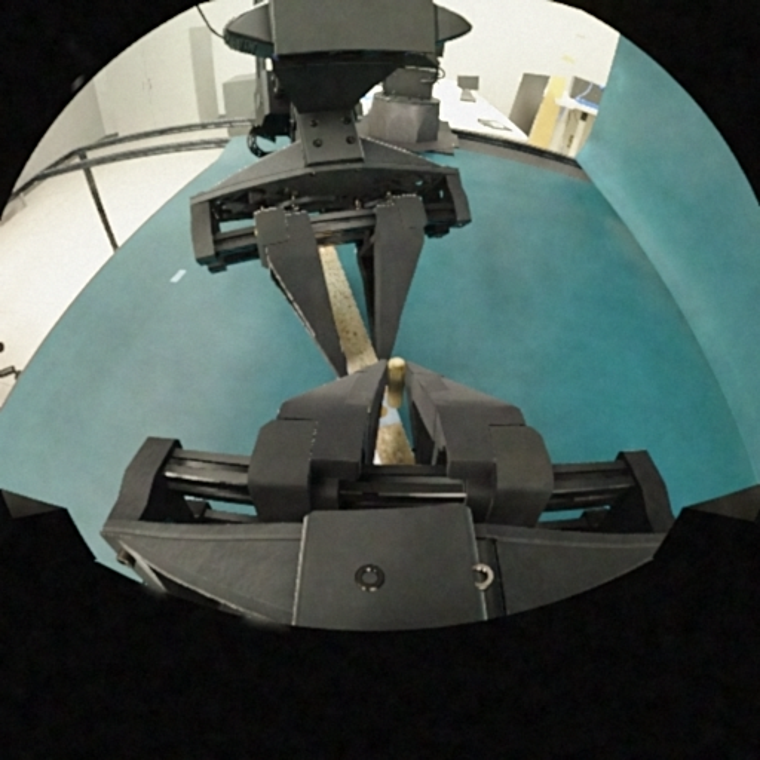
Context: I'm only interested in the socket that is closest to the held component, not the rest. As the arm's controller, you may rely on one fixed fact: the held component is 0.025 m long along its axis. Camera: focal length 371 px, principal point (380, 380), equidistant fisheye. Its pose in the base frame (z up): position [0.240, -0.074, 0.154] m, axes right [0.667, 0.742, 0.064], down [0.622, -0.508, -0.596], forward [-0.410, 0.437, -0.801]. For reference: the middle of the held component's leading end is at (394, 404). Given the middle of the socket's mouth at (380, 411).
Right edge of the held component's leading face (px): (402, 405)
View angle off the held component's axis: 49°
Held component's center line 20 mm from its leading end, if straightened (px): (398, 379)
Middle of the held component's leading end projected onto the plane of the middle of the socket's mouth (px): (392, 413)
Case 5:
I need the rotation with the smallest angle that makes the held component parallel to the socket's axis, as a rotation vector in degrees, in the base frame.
[9, 13, 0]
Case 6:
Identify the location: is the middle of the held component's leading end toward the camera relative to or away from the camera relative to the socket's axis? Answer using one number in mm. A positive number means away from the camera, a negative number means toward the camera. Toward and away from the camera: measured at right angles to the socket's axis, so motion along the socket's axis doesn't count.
-0.1
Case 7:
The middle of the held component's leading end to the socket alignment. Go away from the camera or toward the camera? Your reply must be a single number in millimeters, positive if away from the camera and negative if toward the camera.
+0.1
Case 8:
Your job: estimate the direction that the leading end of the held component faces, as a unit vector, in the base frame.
[0.23, -0.15, -0.96]
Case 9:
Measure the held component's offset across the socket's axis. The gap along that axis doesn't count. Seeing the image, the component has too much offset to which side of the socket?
The right
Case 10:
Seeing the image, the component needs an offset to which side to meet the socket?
The left
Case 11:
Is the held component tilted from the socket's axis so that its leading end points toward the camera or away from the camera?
Toward
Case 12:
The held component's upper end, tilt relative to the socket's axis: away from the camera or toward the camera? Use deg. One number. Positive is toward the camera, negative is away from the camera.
-15
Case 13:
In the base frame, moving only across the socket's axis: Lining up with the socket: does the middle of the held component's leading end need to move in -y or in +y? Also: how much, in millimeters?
-y, 4.2 mm
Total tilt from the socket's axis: 16°
